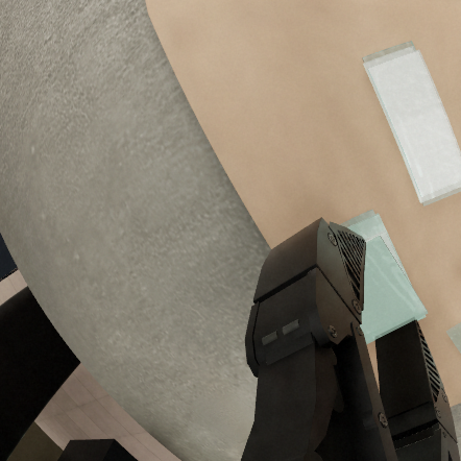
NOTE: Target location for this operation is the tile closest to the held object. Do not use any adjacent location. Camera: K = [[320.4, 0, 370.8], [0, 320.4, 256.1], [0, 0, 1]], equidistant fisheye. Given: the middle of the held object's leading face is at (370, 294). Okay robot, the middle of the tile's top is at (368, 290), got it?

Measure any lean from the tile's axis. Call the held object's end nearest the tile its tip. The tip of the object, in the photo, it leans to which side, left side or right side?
right
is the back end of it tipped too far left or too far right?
left
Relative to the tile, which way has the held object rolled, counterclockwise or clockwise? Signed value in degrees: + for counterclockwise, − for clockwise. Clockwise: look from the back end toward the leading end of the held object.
7.1
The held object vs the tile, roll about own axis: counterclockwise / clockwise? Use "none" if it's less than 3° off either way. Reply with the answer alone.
Counterclockwise
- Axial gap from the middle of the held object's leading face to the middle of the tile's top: 4 mm
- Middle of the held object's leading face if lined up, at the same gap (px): (369, 293)
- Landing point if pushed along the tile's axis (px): (369, 290)
